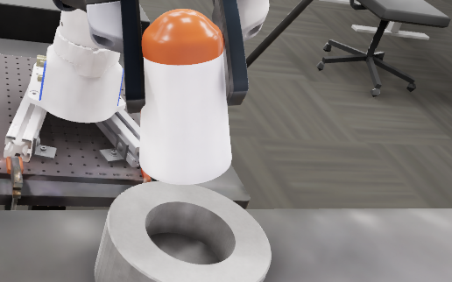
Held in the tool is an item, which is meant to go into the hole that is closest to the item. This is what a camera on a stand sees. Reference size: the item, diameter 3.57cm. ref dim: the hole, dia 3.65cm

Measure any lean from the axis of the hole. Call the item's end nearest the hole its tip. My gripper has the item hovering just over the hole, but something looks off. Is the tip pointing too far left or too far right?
Too far right.

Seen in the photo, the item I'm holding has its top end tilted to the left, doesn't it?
Yes

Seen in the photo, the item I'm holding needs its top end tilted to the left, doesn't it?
No

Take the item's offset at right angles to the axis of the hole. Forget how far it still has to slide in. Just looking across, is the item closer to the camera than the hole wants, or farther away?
farther away

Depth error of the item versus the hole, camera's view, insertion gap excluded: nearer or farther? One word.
farther

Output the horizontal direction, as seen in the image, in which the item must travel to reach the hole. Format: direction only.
right

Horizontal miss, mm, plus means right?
-10.2 mm
